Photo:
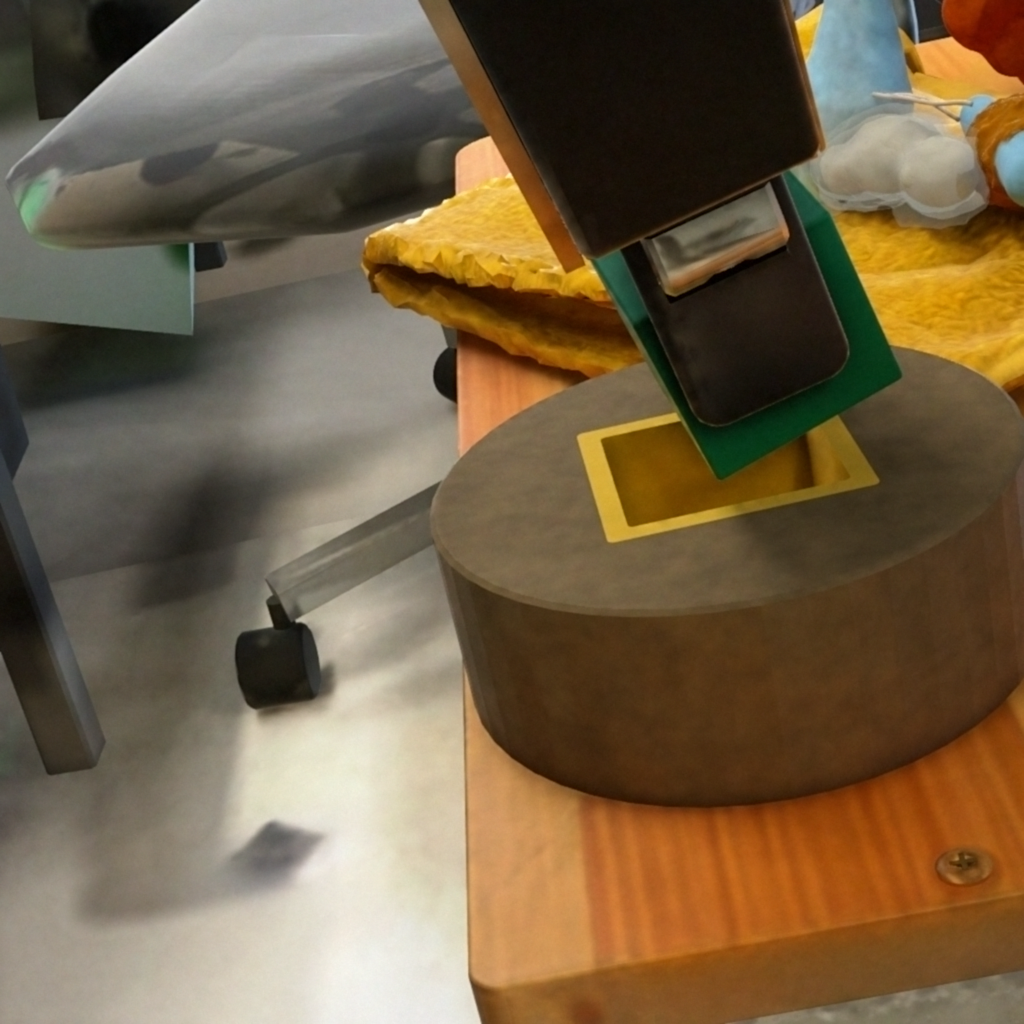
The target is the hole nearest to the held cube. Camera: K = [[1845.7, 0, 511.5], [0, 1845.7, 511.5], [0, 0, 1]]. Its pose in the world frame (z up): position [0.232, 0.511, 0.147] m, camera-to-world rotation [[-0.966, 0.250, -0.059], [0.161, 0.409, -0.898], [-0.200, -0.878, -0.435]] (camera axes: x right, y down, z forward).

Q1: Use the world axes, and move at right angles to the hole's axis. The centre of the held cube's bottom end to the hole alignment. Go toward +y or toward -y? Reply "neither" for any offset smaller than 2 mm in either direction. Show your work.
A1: Move to the right ≈ -9.9 mm, along [-0.98, 0.21, 0.00]
Move away from the viewer ≈ -1.2 mm, along [-0.21, -0.98, 0.00]
y: -9.9 × 0.21 + -1.2 × -0.98 = -0.9 mm
Final answer: neither
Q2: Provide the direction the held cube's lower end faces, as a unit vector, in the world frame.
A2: [-0.30, -0.15, -0.94]
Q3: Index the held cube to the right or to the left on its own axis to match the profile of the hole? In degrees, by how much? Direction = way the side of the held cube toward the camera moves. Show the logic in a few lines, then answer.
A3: Across its lower end, its midline runs from (687, 432) to (865, 331)
Matched to the hole, that would run from (685, 428) to (868, 335)
So it's rolled about 5° to the right
Final answer: left, 5°
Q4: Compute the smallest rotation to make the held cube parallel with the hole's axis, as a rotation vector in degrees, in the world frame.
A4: [9, -17, 0]
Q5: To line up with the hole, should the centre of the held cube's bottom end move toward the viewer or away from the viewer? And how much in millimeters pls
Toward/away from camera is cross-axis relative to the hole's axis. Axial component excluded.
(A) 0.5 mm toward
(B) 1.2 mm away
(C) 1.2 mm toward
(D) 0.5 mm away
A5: C
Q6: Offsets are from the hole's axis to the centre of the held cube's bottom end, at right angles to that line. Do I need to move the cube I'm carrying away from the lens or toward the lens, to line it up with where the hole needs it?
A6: I need to move it toward the lens.
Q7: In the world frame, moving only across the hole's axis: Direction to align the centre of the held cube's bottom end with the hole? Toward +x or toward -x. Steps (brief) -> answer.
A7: Move to the right ≈ -9.9 mm, along [-0.98, 0.21, 0.00]
Move away from the viewer ≈ -1.2 mm, along [-0.21, -0.98, 0.00]
x: -9.9 × -0.98 + -1.2 × -0.21 = 10.0 mm
Final answer: +x
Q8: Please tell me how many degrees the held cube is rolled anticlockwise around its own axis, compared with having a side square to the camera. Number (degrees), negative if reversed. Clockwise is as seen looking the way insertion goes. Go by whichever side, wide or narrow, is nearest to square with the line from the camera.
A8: 5
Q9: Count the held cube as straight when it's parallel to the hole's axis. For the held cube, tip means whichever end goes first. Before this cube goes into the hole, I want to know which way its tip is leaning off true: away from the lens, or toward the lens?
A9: Away from the lens
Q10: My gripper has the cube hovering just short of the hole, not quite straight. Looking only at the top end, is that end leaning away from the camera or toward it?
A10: Toward the camera.
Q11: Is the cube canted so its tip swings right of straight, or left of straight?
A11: Right
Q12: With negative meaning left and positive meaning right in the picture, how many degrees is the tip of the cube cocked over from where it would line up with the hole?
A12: 15°
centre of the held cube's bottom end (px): (776, 382)
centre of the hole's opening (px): (718, 457)
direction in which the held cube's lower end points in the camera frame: [0.45, 0.69, 0.57]
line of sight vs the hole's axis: 65°
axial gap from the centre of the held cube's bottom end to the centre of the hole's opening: 9.8 mm
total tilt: 19°
